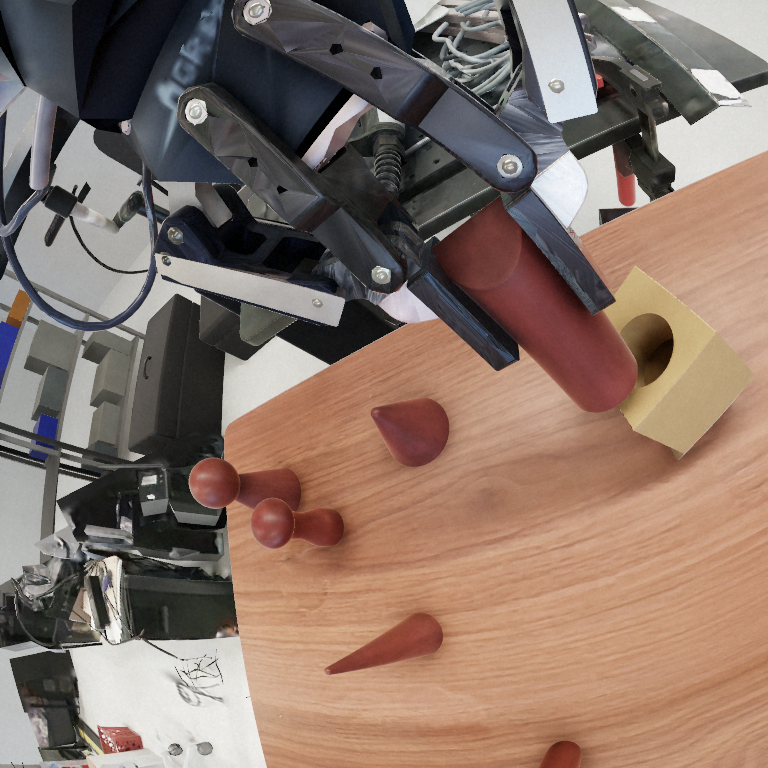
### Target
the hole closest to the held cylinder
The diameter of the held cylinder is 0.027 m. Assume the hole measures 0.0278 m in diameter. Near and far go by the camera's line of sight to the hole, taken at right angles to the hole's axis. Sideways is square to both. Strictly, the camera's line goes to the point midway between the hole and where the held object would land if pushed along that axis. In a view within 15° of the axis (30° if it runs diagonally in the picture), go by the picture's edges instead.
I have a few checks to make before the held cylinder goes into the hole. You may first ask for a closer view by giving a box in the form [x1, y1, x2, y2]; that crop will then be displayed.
[298, 70, 768, 540]
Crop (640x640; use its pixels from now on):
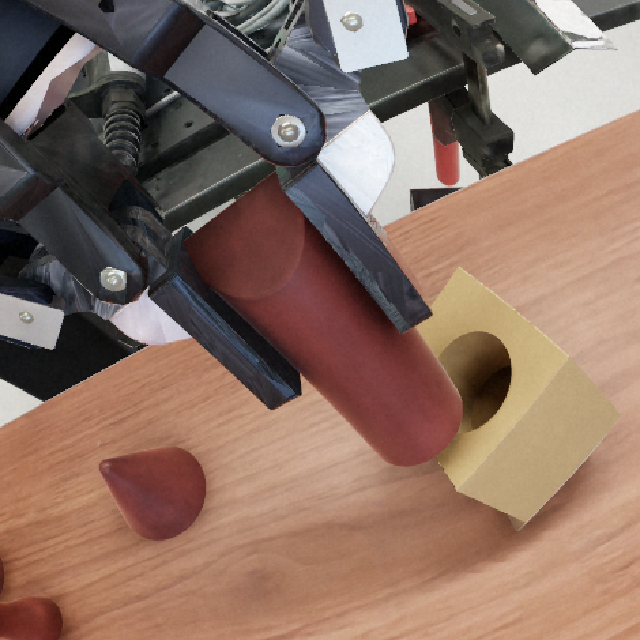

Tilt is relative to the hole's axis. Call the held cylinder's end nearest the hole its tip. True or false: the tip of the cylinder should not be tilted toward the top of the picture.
False

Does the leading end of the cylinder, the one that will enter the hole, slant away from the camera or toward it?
away

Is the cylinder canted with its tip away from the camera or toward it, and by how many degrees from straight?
Tip away from the camera, 4°

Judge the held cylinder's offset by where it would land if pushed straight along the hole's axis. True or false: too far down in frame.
True

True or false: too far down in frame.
True

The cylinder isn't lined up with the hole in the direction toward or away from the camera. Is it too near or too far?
Too far
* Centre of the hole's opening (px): [467, 380]
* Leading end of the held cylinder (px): [416, 420]
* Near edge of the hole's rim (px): [504, 401]
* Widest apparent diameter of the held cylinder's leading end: 102 px
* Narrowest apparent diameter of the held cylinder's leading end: 78 px
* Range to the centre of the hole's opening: 14.8 cm
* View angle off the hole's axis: 41 deg
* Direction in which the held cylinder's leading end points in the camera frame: [0.75, 0.51, 0.43]
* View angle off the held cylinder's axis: 41 deg
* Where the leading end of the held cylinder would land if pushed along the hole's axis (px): [431, 428]
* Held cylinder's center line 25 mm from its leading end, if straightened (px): [350, 386]
